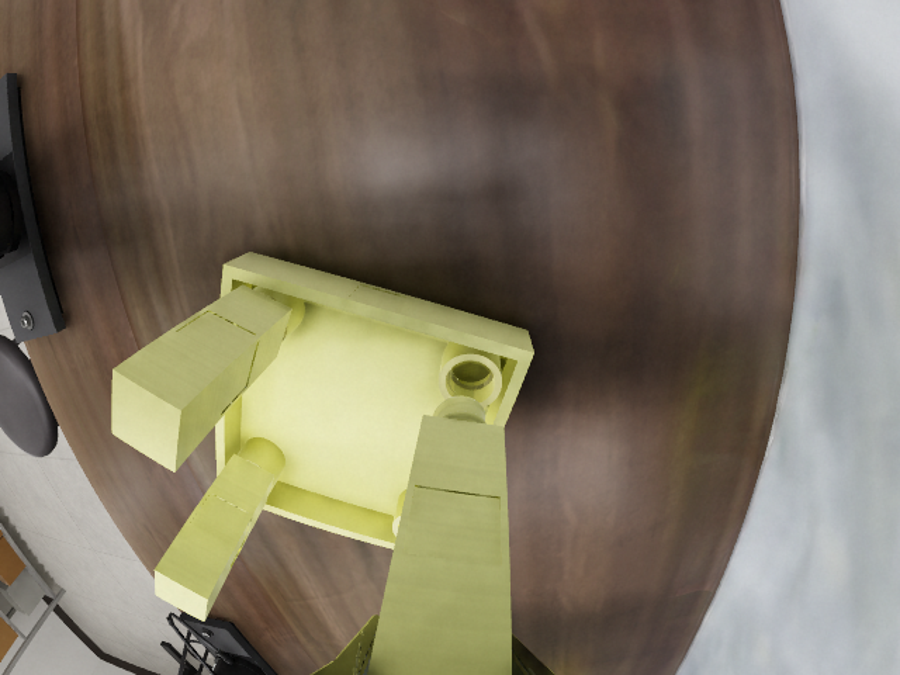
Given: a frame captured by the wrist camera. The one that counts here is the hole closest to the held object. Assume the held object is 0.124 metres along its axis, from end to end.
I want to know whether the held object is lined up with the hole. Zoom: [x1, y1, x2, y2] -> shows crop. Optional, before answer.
[320, 270, 620, 570]
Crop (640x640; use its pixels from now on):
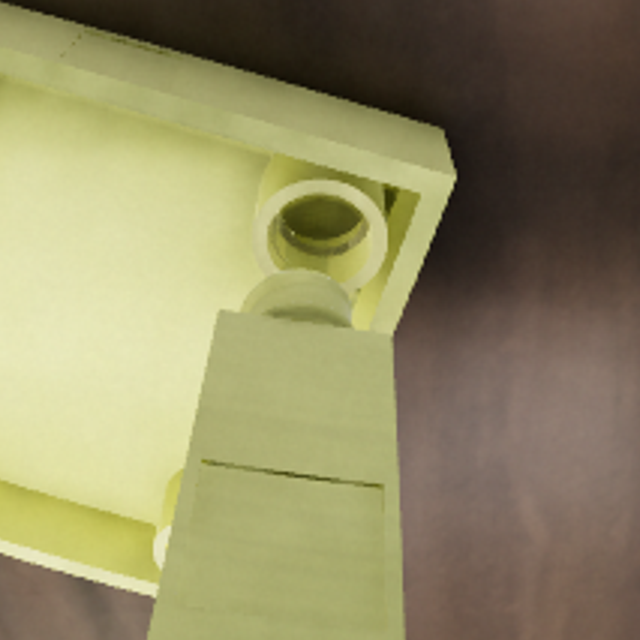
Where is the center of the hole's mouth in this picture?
x=319, y=241
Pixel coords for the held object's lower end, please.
x=300, y=309
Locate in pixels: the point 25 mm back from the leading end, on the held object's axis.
x=293, y=387
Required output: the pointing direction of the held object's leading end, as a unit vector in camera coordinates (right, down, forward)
[0.07, -0.41, 0.91]
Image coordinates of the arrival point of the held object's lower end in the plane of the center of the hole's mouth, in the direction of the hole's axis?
x=305, y=228
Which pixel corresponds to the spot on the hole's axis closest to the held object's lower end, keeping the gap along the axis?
x=317, y=323
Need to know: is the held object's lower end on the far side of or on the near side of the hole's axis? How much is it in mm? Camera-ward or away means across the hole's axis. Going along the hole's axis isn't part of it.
near side, 3.3 mm
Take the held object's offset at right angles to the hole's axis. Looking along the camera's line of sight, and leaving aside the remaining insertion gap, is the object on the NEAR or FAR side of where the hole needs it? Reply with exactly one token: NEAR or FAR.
NEAR
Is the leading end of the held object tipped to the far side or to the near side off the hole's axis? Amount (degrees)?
near side, 2°
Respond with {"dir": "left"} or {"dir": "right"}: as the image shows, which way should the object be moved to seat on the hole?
{"dir": "right"}
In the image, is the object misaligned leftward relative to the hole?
Yes
